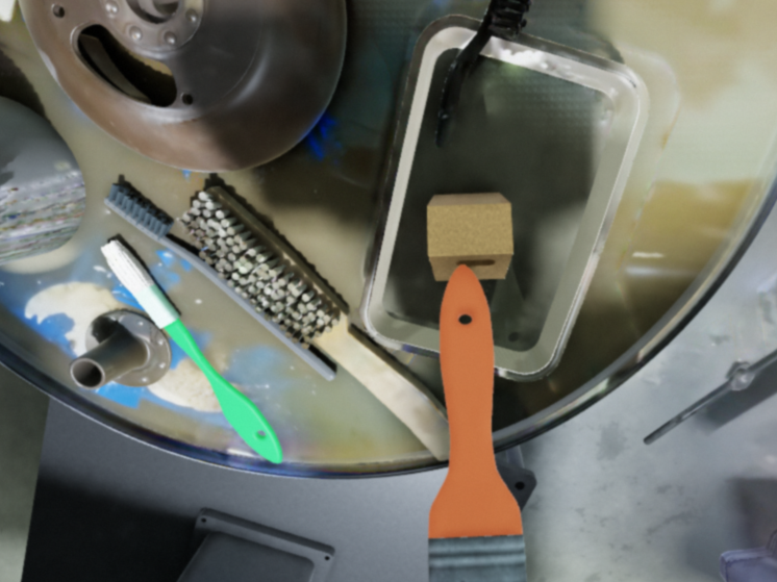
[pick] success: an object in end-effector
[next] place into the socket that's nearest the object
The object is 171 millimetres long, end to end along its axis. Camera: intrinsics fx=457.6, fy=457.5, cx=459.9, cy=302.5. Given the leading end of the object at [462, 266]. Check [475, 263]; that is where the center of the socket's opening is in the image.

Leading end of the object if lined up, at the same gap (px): [475, 266]
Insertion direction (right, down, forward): [-0.03, -0.98, 0.19]
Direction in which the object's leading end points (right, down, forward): [-0.04, -0.93, 0.37]
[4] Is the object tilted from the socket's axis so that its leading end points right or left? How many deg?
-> Left, 1°
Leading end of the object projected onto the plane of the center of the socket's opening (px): [462, 263]
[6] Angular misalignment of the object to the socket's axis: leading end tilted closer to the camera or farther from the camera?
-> Farther
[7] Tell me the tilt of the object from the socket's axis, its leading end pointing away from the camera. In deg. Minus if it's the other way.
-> 11
